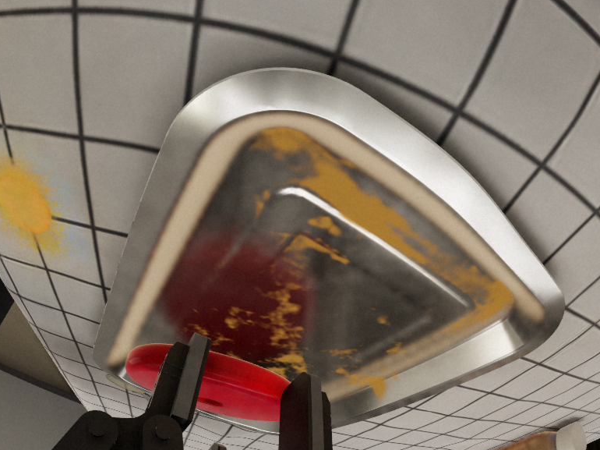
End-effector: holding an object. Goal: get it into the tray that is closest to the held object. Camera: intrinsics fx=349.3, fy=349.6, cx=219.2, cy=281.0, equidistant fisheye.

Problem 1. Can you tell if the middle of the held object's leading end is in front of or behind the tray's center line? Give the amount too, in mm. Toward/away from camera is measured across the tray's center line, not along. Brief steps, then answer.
Leading end at (215, 377), tray at (277, 367)
Gap along the axis ≈ 6.9 mm
Pushed straight in, it lands at (218, 366)
Its miss has a component of 11.1 px away from the viewer
Scale that way ≈ 0.77 px/mm
Offset = 11.1 / 0.77 = 14.4 mm
=> Behind, 14.4 mm
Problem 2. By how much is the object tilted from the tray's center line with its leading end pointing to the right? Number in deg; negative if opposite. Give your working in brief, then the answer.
Leading end at (215, 377)
10 mm back along its center line: (210, 393)
If it were straight, that would be at (210, 393)
The difference has a component of 0.4 px to the left
At about 1.83 px/mm, that's 0.4 / 1.83 = 0.2 mm
Its rear end leans asin(0.2 / 10) = 1° that way, so its leading end points to the right
=> 1
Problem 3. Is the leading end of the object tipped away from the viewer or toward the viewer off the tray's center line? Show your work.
Leading end at (215, 377)
10 mm back along its center line: (210, 393)
If it were straight, that would be at (210, 393)
The difference has a component of 0.9 px away from the viewer
At about 0.62 px/mm, that's 0.9 / 0.62 = 1.5 mm
Its rear end leans asin(1.5 / 10) = 9° that way, so its leading end points toward the viewer
=> Toward
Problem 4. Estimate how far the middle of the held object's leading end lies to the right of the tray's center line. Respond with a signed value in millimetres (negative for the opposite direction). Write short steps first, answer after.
Leading end at (215, 377), tray at (277, 367)
Gap along the axis ≈ 6.9 mm
Pushed straight in, it lands at (218, 366)
Its miss has a component of 58.7 px to the left
Scale that way ≈ 1.84 px/mm
Offset = 58.7 / 1.84 = 31.9 mm
=> -31.9
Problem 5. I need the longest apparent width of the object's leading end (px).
172 px
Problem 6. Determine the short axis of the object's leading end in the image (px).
42 px
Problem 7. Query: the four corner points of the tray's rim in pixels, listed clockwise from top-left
(244, 73), (557, 327), (282, 437), (102, 371)
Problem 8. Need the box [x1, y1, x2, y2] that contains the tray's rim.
[102, 73, 557, 437]
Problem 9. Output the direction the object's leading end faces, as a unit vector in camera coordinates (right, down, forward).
[0.25, -0.84, 0.48]
